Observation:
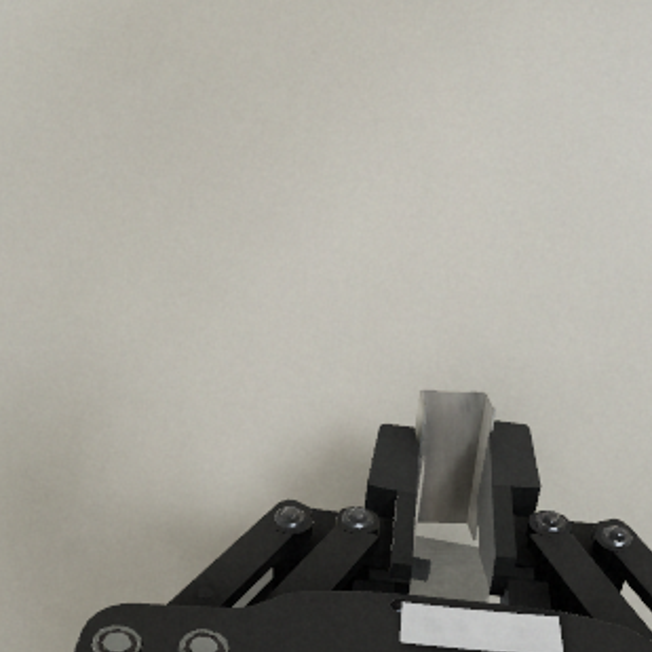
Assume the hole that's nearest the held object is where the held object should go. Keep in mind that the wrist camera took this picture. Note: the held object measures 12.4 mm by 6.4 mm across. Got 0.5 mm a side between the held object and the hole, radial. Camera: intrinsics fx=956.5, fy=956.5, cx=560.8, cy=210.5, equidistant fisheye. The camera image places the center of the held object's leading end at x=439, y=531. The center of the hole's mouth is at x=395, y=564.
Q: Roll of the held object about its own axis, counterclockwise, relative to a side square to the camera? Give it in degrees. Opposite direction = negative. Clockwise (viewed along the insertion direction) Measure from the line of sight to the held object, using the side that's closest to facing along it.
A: 14

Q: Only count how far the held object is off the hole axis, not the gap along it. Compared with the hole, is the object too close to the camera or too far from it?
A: Too close

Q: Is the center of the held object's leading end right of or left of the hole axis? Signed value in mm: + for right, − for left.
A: 7

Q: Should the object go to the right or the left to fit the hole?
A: It should go to the left.

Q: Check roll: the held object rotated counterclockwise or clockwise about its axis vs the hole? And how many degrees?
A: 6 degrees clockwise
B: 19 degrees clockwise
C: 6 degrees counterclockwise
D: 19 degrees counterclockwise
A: D

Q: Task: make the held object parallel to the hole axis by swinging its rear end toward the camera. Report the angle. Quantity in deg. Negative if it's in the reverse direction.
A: -1
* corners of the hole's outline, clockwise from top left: x=365, y=547, x=432, y=560, x=426, y=581, x=356, y=568
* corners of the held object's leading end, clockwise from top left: x=403, y=521, x=468, y=521, x=475, y=540, x=408, y=541
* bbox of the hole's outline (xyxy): [356, 547, 432, 581]
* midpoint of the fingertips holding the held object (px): x=449, y=451
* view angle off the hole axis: 55 degrees
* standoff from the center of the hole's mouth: 10 mm
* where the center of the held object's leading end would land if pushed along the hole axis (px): x=433, y=573
